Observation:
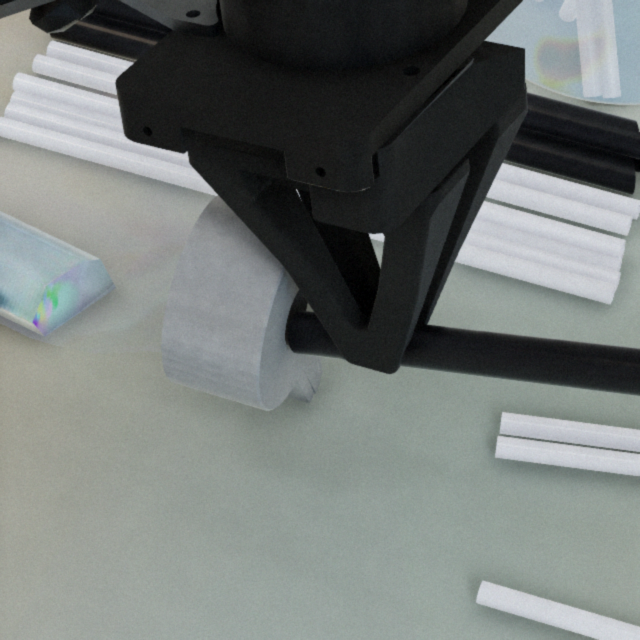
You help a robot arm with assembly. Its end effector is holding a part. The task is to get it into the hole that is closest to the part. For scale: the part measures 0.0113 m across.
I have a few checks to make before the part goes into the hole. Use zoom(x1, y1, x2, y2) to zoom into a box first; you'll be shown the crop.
zoom(240, 200, 480, 440)
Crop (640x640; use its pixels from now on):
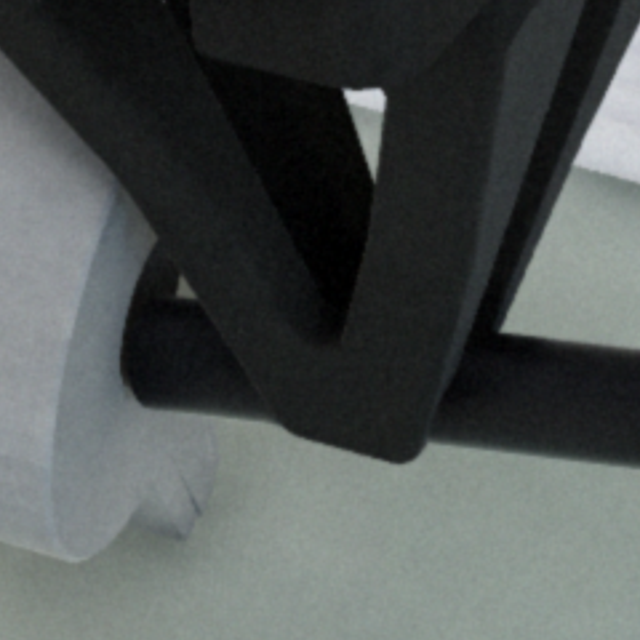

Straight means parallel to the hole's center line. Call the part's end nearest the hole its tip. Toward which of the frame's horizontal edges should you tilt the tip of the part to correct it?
Toward the top edge

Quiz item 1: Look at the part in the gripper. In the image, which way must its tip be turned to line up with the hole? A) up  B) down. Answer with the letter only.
A

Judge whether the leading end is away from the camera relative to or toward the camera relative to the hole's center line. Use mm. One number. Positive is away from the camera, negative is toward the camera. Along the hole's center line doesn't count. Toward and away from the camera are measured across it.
-0.8

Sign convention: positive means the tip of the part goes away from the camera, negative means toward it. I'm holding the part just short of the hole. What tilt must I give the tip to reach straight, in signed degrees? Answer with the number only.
-20

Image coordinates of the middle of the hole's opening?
(151, 308)

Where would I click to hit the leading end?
(160, 352)

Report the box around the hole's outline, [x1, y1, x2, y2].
[120, 228, 181, 387]

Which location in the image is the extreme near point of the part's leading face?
(127, 346)

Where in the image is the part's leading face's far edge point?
(191, 359)

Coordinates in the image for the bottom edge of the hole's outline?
(127, 388)

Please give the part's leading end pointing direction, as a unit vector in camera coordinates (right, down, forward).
[-0.83, -0.09, 0.55]

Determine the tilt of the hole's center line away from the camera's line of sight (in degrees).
75°

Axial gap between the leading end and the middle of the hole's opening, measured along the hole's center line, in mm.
2.3 mm

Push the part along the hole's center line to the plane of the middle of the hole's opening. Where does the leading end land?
(137, 346)
